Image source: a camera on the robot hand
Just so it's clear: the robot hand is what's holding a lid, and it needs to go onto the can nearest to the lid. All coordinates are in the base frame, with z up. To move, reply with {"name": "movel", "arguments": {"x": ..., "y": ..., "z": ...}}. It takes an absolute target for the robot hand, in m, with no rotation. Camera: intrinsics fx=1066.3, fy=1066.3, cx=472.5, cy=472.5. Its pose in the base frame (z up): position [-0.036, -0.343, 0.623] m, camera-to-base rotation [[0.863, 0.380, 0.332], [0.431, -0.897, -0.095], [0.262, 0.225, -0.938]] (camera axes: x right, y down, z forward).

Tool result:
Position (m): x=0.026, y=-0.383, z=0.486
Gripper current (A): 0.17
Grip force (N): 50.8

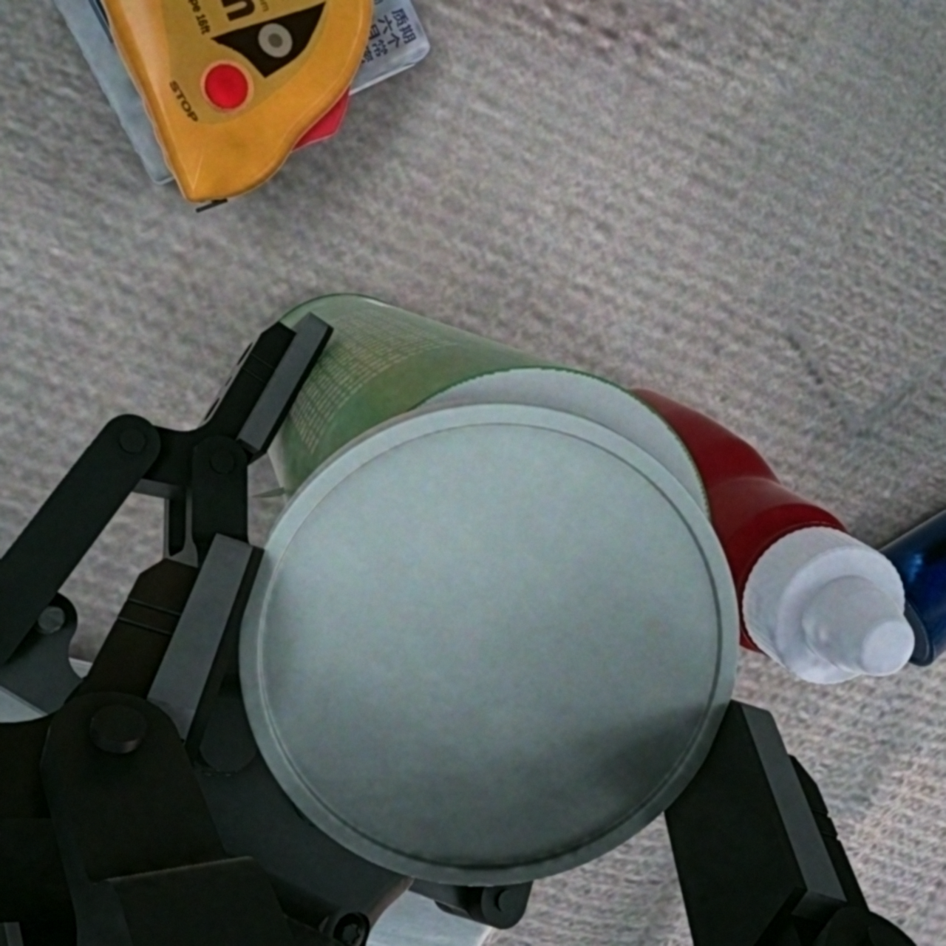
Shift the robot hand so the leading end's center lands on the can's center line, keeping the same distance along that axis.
{"name": "movel", "arguments": {"x": 0.035, "y": -0.375, "z": 0.486}}
